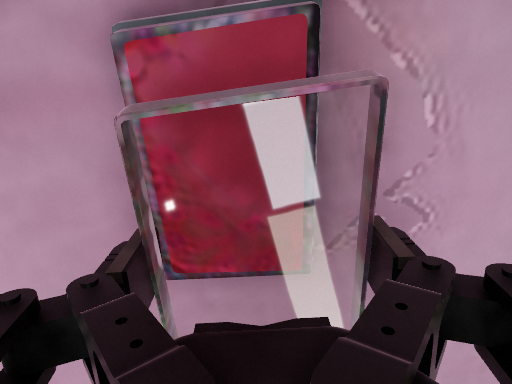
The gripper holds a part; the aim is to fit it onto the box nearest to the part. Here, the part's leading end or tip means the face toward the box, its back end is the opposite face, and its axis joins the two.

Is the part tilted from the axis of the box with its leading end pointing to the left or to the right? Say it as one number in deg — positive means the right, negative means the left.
0
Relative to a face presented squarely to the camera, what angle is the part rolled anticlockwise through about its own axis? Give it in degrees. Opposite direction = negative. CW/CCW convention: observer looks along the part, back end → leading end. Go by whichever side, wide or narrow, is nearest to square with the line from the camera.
1
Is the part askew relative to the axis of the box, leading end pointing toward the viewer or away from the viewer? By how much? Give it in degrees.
3° away
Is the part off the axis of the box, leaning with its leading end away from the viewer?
Yes
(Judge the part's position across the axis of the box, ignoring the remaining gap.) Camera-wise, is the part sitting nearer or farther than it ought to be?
farther
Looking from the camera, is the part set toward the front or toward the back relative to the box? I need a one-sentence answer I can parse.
It is set toward the back.
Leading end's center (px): [257, 249]
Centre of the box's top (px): [226, 171]
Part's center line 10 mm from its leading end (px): [258, 266]
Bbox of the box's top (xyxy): [99, 4, 322, 282]
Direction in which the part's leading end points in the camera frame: [-0.02, -0.47, 0.88]
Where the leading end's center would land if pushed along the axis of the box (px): [256, 206]
